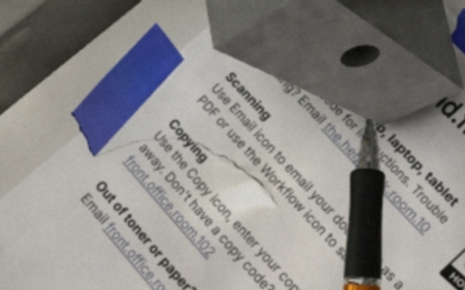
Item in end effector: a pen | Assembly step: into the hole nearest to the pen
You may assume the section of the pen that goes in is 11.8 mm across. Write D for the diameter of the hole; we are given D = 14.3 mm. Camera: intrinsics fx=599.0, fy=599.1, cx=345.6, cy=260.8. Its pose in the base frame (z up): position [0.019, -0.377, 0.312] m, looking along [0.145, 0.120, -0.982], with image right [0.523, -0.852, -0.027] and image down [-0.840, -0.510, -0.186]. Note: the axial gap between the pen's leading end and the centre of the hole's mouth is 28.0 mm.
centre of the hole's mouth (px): [360, 56]
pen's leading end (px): [370, 119]
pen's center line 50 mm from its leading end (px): [362, 269]
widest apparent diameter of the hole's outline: 40 px
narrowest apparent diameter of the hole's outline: 20 px
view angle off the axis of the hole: 61°
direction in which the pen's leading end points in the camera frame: [0.05, -0.99, 0.12]
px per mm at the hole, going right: 2.8
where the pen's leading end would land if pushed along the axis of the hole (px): [354, 44]
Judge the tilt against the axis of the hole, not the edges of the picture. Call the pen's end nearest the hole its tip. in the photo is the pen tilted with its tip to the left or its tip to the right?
right
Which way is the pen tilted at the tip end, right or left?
Right
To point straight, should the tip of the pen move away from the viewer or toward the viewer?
away
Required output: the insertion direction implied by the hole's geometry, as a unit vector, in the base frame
[0.74, 0.67, 0.00]
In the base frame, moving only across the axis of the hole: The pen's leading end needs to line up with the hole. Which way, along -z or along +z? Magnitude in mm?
-z, 8.5 mm
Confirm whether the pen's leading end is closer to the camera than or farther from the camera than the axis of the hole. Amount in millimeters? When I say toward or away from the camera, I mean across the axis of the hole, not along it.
closer, 8.6 mm
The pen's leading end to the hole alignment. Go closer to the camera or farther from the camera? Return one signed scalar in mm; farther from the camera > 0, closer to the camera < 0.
8.6
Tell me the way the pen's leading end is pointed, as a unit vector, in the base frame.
[0.88, 0.47, 0.07]
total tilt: 14°
